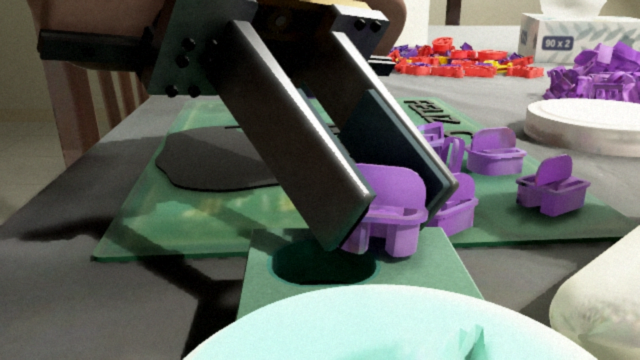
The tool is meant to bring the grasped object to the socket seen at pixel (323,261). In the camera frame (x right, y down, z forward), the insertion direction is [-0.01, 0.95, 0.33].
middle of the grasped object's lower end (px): (373, 241)
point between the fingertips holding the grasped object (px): (394, 215)
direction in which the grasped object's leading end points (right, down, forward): [-0.09, 0.97, 0.24]
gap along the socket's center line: 1.9 mm
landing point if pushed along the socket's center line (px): (373, 247)
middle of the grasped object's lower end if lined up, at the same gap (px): (323, 255)
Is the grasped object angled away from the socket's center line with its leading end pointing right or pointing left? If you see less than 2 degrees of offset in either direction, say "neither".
left
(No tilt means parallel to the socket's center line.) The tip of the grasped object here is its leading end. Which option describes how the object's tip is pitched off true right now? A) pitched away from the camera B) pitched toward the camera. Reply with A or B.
B
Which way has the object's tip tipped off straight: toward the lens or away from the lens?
Toward the lens, by 5°.
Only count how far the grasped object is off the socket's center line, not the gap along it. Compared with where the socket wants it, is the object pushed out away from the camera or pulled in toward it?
Pushed out
